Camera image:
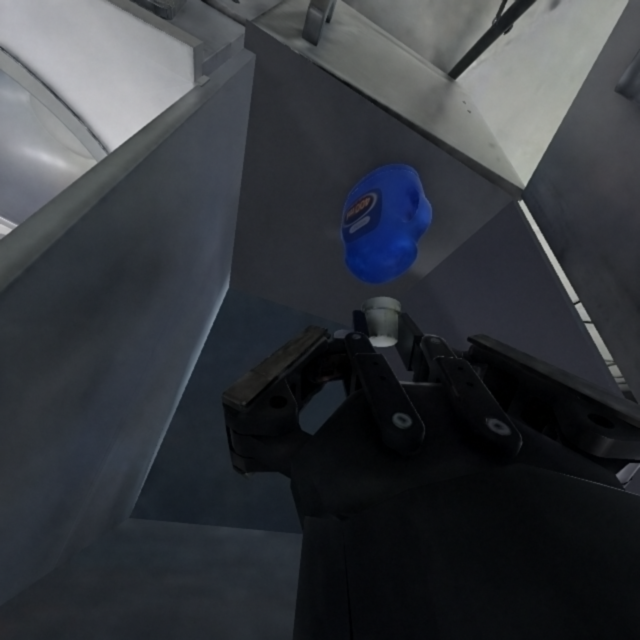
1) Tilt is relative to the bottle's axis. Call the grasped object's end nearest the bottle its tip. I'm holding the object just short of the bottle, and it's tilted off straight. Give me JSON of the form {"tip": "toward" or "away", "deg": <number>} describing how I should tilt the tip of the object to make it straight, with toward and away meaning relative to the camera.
{"tip": "away", "deg": 8}
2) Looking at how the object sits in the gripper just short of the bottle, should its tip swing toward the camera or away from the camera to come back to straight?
Its tip should swing 8° away from the camera.
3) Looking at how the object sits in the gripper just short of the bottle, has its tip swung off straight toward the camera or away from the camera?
Its tip has swung 8° toward the camera.
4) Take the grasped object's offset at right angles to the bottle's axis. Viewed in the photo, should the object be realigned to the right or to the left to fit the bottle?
Right
